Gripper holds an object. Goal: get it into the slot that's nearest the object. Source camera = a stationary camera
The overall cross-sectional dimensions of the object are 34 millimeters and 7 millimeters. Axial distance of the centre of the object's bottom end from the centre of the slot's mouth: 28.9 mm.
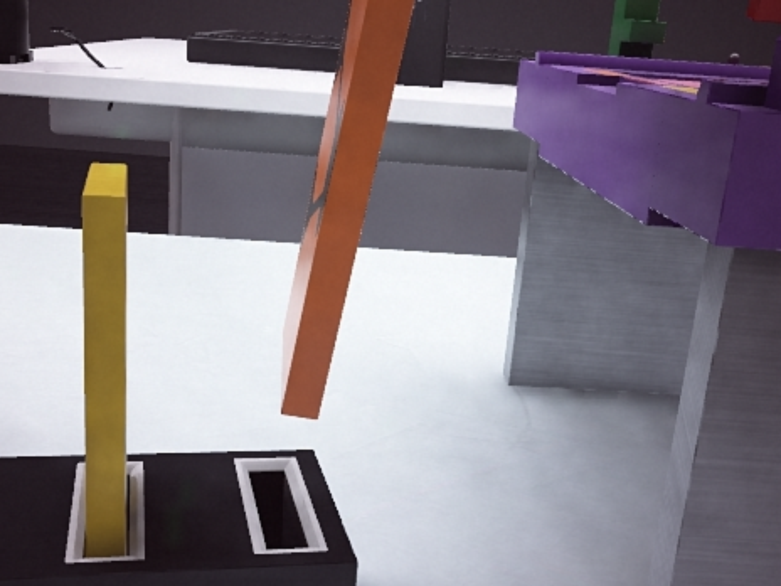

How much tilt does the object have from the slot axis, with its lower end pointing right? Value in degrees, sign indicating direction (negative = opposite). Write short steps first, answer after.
Lower end at (298, 372)
50 mm back along its center line: (351, 129)
If it were straight, that would be at (313, 116)
The difference has a component of 37.7 px right
At about 5.57 px/mm, that's 37.7 / 5.57 = 6.8 mm
Its top leans asin(6.8 / 50) = 8° that way, so its lower end points left
=> -8

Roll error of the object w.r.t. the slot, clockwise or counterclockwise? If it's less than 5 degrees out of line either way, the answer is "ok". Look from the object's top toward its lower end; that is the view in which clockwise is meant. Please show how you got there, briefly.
Across its lower end, its midline runs from (281, 369) to (316, 375)
Matched to the slot, that would run from (281, 371) to (316, 374)
So it's rolled about 7° clockwise
=> clockwise

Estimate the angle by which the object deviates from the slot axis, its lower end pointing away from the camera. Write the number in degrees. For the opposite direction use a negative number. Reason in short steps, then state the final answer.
If it were straight, the object would be seen about 70° from end-on
It's seen about 61° from end-on
Its top leans 70 - 61 = 9° toward the camera, so its lower end points away from the camera
=> +9

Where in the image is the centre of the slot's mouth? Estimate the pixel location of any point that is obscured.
(277, 500)

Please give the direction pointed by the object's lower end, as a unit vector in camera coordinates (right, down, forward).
[-0.21, 0.88, 0.43]

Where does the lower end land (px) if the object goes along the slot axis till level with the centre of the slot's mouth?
(291, 504)

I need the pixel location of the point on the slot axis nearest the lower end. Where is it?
(283, 370)
